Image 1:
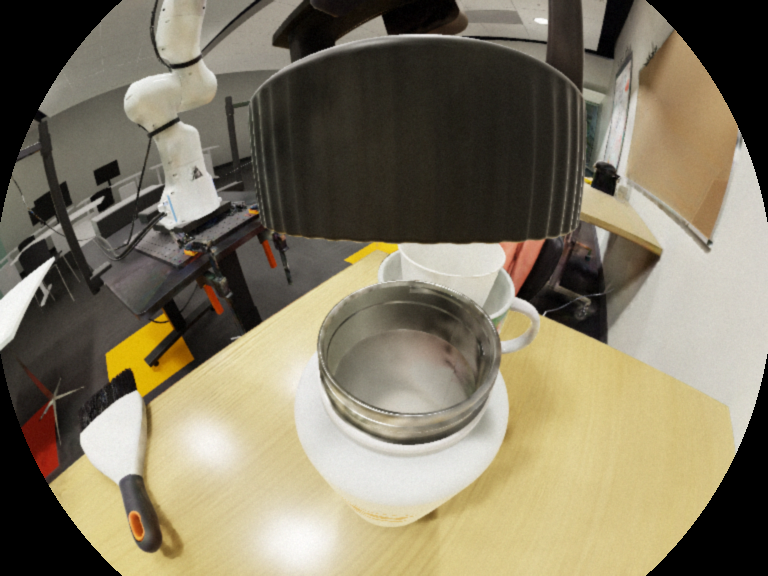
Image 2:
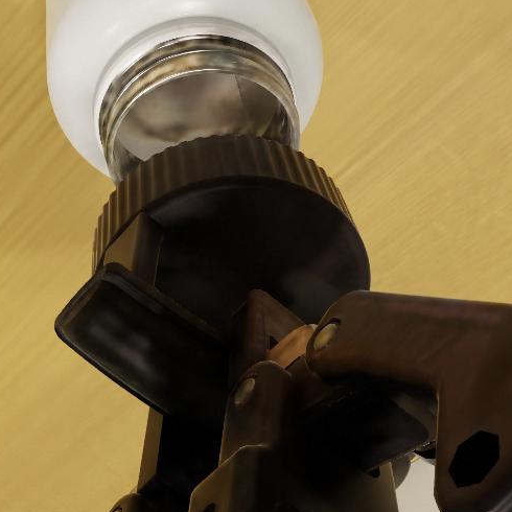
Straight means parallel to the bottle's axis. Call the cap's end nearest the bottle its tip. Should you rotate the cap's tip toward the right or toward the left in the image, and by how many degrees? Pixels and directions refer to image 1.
Toward the left, 4°

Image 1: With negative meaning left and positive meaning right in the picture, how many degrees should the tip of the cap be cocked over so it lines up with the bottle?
-4°

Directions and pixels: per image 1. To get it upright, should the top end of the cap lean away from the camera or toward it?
toward

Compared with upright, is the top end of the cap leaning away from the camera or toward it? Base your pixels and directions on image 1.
away
